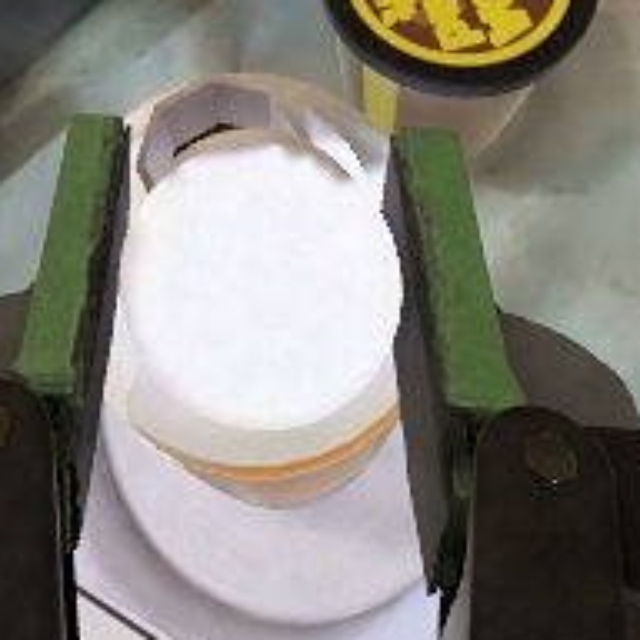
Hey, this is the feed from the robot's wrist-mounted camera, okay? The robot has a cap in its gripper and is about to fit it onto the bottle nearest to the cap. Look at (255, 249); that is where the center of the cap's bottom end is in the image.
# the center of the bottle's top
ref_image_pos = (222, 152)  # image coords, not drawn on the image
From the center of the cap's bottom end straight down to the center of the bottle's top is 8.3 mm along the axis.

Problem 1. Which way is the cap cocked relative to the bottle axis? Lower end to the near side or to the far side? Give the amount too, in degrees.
27.9° to the far side

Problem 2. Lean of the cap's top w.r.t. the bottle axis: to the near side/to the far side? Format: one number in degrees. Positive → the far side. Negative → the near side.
-27.9

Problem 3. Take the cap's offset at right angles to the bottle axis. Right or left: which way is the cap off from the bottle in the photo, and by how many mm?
Right, 2 mm

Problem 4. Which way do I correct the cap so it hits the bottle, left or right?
left

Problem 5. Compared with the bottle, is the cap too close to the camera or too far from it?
Too close

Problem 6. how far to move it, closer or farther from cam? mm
farther, 18 mm
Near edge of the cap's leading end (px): (284, 371)
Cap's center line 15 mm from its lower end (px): (257, 277)
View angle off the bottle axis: 21.5°
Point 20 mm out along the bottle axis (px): (210, 99)
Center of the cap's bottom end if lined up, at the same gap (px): (217, 132)
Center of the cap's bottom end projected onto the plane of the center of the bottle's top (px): (258, 265)
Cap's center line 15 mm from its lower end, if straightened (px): (249, 215)
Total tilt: 28.0°
